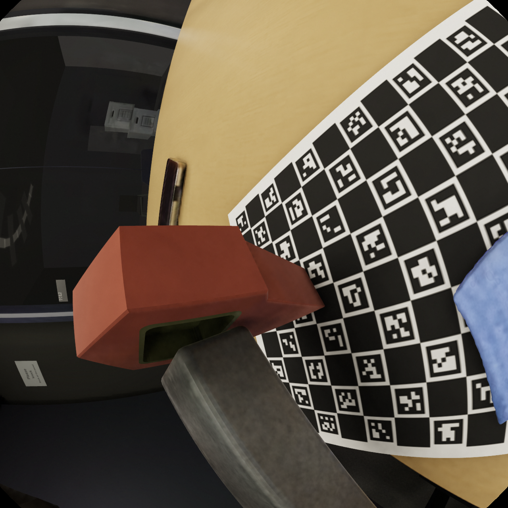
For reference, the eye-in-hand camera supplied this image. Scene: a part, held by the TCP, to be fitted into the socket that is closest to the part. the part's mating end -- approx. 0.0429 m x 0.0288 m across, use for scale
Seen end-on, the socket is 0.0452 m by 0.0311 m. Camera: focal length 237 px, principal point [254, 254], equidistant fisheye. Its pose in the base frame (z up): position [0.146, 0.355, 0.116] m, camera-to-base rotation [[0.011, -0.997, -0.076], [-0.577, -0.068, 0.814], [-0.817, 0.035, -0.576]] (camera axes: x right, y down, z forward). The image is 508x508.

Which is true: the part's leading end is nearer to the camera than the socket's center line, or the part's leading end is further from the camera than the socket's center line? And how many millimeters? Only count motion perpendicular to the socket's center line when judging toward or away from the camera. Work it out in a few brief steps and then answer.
Leading end at [196, 353], socket at [182, 343]
Gap along the axis ≈ 5.3 mm
Pushed straight in, it lands at [192, 341]
Its miss has a component of 1.0 px further from the camera
Scale that way ≈ 0.64 px/mm
Offset = 1.0 / 0.64 = 1.6 mm
Answer: Further, 1.6 mm
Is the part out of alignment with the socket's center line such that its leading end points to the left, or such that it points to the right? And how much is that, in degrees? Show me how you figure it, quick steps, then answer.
Leading end at [196, 353]
50 mm back along its center line: [264, 460]
If it were straight, that would be at [244, 470]
The difference has a component of 21.8 px to the right
At about 2.68 px/mm, that's 21.8 / 2.68 = 8.1 mm
Its back end leans asin(8.1 / 50) = 9° that way, so its leading end points to the left
Answer: Left, 9 degrees
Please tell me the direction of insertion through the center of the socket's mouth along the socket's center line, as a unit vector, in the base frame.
[0.74, 0.67, 0.00]
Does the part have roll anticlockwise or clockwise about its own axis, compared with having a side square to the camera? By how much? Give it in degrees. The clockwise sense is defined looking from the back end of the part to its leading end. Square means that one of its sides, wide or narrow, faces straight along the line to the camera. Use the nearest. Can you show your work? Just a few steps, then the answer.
Across its leading end, its midline runs from [165, 365] to [224, 342]
Square to the camera, that would run from [166, 368] to [227, 338]
So it's rolled about 23° clockwise
Answer: Clockwise, 23 degrees
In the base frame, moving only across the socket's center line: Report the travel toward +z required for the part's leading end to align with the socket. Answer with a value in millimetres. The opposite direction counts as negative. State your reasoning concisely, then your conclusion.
Move to the right ≈ -4.2 mm, along [0.19, -0.22, -0.96]
Move further from the camera ≈ -1.6 mm, along [-0.64, 0.71, -0.29]
z: -4.2 × -0.96 + -1.6 × -0.29 = 4.5 mm
Answer: 4.5
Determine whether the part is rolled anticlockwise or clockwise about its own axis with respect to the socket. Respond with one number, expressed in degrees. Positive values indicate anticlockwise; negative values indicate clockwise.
-3
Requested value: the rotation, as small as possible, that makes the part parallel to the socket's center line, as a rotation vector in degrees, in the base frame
[-6, 7, -2]
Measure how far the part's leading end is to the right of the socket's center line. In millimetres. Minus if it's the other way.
4.2
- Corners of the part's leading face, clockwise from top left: [175, 346], [245, 320], [209, 357], [159, 377]
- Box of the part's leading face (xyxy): [159, 320, 245, 377]
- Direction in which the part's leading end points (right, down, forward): [-0.52, -0.75, 0.41]
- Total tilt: 9 degrees
